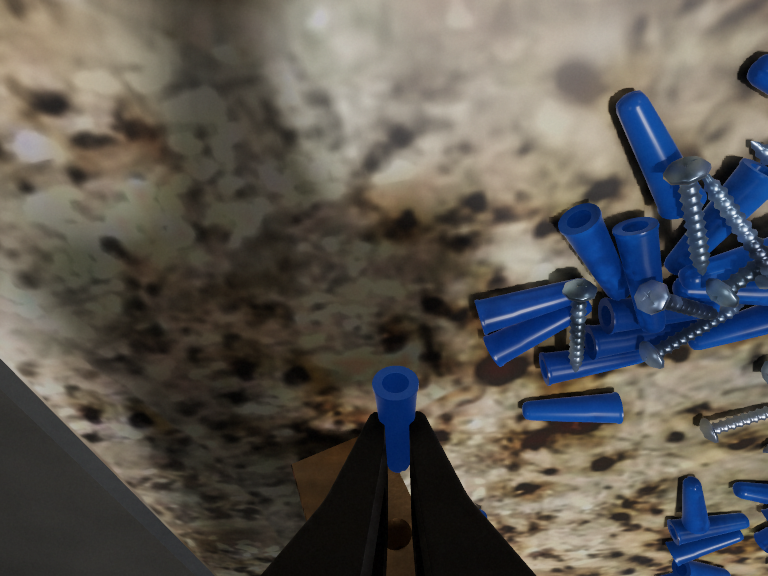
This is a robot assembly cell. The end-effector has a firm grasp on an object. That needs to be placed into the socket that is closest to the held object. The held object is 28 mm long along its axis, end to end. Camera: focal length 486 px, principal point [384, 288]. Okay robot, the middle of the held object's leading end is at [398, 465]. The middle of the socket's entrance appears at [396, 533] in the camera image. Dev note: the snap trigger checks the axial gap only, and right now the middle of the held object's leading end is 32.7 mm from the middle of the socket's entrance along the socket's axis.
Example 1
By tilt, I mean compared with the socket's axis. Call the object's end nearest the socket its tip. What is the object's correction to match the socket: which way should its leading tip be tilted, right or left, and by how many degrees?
Right, 5 degrees

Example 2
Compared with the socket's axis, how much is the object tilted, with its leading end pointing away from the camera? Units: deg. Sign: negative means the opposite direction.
0

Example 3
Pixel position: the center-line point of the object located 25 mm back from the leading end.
[395, 392]

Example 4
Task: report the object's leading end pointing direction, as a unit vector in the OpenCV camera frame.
[0.04, 0.80, 0.59]

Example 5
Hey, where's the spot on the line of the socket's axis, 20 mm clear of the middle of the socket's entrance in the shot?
[387, 495]

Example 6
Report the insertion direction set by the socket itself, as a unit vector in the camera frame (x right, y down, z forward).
[0.13, 0.78, 0.61]

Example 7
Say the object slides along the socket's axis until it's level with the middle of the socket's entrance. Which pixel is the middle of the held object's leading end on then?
[411, 532]
